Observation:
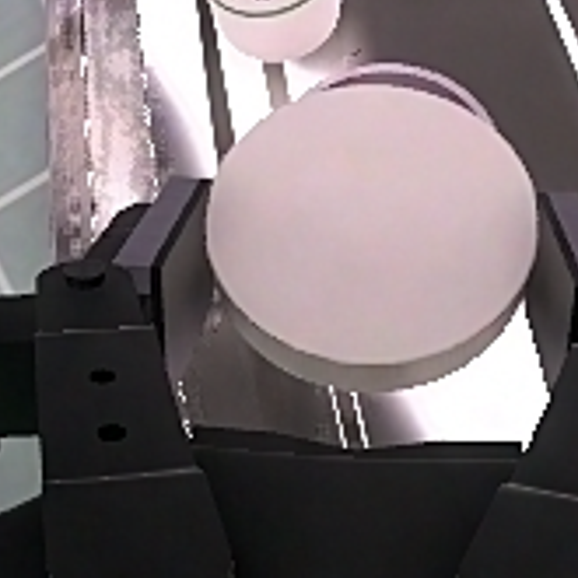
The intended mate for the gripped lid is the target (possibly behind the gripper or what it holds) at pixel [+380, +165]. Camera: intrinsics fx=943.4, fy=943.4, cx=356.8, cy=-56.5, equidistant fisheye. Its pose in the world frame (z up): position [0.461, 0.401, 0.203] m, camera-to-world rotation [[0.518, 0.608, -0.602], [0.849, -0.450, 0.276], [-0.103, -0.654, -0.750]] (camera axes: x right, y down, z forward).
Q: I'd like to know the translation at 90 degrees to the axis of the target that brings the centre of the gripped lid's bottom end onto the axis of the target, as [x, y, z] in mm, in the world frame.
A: [-16.9, 11.5, 0.0]
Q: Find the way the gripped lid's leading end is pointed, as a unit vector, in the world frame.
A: [0.06, -0.16, -0.99]
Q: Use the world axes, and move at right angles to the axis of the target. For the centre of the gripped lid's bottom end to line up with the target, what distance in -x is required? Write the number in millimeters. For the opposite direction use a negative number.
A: 16.9
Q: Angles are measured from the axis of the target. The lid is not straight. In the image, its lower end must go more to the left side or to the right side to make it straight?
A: right
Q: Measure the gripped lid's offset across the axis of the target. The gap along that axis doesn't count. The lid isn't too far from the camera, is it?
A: No, it isn't.
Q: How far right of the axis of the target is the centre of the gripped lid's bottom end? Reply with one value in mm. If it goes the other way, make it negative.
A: -4.4
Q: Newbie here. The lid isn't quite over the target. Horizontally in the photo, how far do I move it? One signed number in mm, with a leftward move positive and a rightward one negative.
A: -4.4 mm
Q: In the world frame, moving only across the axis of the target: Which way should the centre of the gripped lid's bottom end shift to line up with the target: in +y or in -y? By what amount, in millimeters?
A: 11.5 mm +y
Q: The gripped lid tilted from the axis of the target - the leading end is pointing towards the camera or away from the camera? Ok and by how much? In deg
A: 7 degrees towards
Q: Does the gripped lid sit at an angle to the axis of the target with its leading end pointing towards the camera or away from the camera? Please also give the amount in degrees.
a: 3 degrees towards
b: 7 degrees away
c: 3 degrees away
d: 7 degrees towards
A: d
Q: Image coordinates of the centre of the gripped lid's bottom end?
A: (371, 247)
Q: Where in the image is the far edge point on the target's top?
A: (359, 66)
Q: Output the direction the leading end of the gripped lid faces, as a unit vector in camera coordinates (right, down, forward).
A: [0.00, 0.75, 0.66]
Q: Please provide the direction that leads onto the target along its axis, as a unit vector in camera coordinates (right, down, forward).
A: [0.10, 0.65, 0.75]
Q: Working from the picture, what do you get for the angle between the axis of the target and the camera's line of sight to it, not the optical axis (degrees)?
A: 28
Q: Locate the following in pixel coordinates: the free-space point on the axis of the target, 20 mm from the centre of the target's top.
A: (370, 110)
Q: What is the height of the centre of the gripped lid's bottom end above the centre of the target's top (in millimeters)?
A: 9.4
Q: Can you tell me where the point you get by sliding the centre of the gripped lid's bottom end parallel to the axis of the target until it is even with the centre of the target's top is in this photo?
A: (376, 267)
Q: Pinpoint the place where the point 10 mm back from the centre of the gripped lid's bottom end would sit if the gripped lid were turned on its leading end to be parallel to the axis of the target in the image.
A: (365, 223)
